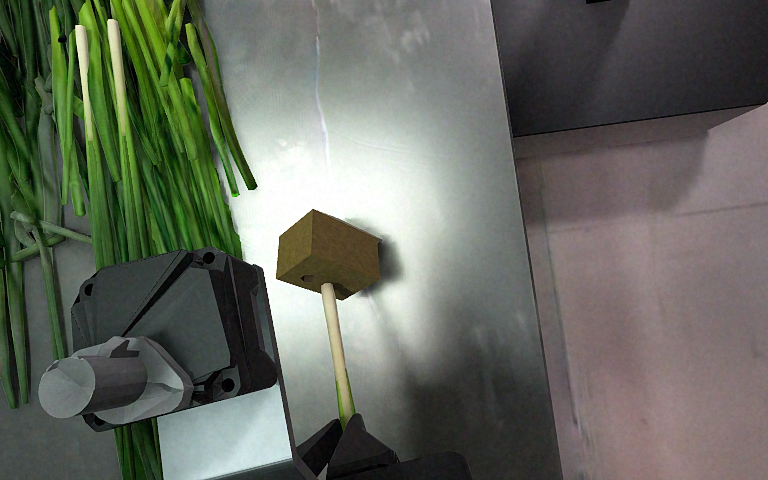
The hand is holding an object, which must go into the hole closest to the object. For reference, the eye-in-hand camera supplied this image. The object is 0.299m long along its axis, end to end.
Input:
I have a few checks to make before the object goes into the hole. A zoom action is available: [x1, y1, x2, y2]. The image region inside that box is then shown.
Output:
[290, 260, 390, 360]
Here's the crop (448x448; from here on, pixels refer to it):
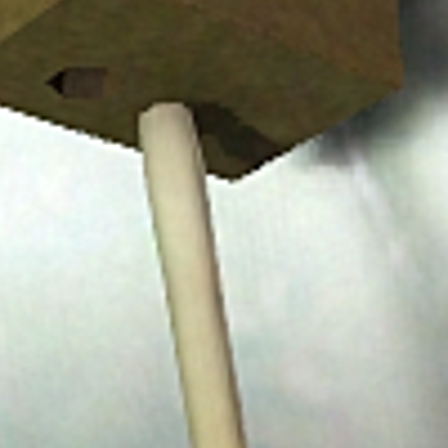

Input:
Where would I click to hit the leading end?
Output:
(163, 104)

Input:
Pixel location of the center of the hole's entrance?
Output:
(85, 83)

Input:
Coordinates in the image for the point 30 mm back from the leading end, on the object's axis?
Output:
(203, 348)

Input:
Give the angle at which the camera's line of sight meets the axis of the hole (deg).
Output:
61.4°

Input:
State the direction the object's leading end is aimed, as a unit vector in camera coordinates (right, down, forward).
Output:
[-0.21, -0.85, 0.48]

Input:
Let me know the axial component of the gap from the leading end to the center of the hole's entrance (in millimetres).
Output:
3 mm

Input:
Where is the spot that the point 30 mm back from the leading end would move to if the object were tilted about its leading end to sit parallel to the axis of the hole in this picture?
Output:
(160, 347)

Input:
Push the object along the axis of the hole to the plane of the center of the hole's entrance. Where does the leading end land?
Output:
(163, 81)

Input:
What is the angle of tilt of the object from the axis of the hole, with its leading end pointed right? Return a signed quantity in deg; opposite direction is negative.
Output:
-9.1

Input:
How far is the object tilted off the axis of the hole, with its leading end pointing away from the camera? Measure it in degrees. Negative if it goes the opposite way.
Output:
-2.8
